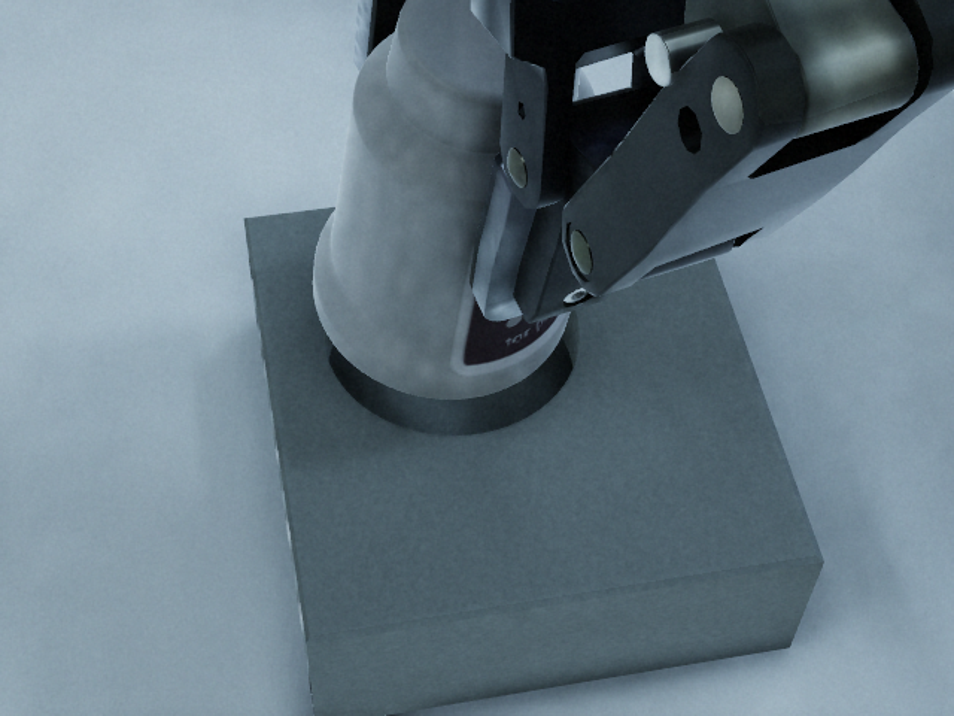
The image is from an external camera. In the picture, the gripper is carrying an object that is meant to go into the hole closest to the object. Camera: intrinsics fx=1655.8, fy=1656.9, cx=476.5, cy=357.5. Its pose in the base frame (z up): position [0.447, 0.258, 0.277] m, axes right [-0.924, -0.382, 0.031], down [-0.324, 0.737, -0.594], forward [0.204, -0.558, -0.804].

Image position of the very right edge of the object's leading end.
x=568, y=301
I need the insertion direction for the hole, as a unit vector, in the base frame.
[0.00, 0.00, -1.00]
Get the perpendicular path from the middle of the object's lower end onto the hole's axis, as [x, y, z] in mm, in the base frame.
[-1.4, -2.1, 0.0]
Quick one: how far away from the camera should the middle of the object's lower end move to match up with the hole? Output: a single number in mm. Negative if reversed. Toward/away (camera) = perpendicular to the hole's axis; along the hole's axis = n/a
1
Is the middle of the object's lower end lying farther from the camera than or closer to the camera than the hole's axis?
closer
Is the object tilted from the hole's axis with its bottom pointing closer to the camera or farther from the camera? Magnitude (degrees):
5° farther
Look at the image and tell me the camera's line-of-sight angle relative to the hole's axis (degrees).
37
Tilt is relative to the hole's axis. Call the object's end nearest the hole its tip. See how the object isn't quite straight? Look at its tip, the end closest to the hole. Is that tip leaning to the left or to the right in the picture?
Left
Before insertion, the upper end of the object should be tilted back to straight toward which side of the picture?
Left
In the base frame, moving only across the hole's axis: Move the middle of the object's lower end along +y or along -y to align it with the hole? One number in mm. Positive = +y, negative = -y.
-2
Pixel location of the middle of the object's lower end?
x=441, y=291
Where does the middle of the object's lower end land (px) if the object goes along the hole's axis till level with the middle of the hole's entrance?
x=440, y=335
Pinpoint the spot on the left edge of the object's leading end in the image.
x=312, y=281
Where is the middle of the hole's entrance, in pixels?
x=452, y=330
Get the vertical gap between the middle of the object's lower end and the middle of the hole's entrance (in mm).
13
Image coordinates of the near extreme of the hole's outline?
x=449, y=436
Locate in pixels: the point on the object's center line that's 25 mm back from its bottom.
x=456, y=209
